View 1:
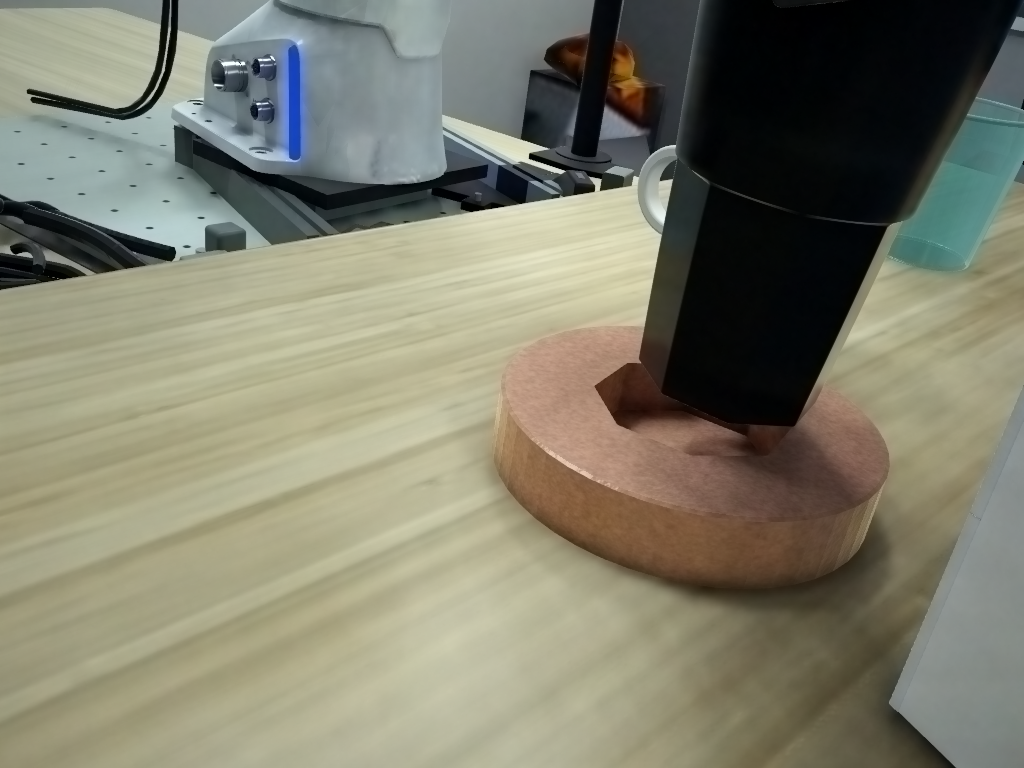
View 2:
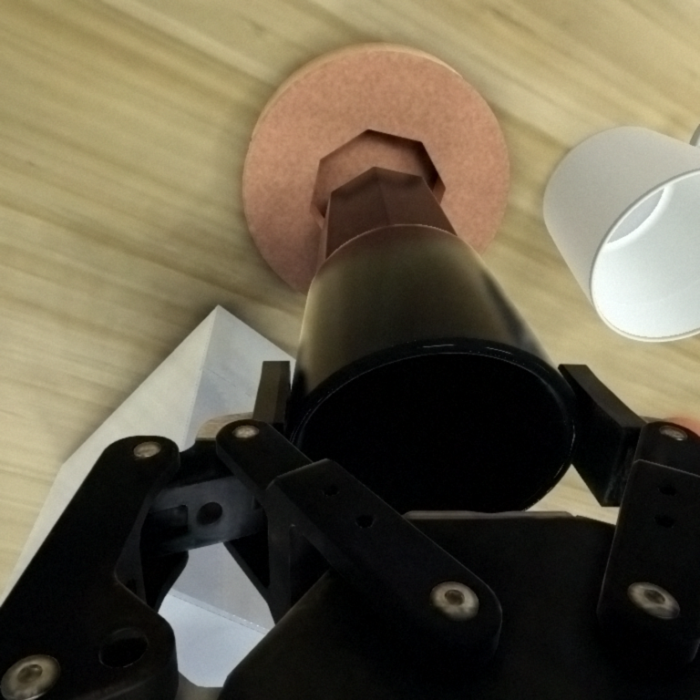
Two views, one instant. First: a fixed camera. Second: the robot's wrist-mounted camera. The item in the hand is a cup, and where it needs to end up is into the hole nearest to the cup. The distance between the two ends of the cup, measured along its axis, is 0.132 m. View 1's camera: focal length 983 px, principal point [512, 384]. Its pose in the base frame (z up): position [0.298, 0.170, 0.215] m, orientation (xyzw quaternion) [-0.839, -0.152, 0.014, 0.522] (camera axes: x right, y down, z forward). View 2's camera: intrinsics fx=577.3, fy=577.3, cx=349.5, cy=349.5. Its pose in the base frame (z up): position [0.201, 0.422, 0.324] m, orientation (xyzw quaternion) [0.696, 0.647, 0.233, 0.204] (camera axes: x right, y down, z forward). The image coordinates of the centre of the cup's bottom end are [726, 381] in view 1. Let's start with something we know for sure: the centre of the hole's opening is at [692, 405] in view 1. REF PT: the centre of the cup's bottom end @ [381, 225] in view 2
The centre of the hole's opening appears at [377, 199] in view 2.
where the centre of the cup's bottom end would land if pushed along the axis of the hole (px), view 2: [379, 216]
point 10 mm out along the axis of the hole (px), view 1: [699, 377]
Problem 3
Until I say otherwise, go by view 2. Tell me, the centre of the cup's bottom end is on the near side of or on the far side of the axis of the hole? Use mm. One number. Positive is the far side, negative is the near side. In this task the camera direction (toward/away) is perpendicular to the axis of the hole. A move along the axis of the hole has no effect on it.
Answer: +7.8
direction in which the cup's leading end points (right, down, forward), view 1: [-0.18, 0.86, 0.47]
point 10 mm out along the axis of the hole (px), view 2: [379, 208]
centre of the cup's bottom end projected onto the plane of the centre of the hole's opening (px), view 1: [718, 411]
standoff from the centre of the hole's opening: 10.2 mm
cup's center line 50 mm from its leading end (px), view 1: [777, 224]
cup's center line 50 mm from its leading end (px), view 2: [395, 288]
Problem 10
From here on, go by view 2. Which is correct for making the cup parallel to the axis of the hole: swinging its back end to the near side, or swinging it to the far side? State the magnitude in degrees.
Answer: near side, 3°
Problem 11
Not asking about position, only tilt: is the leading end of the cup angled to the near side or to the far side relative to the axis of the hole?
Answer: near side
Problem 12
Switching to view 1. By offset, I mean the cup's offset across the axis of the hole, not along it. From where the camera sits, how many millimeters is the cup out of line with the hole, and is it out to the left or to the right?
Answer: 7.8 mm, to the right
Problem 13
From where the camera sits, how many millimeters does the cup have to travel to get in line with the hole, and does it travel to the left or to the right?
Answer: 7.8 mm, to the left
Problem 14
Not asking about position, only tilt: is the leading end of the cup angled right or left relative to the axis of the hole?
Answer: left
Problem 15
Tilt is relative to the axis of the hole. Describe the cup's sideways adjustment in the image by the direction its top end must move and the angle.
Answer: Left, 3°
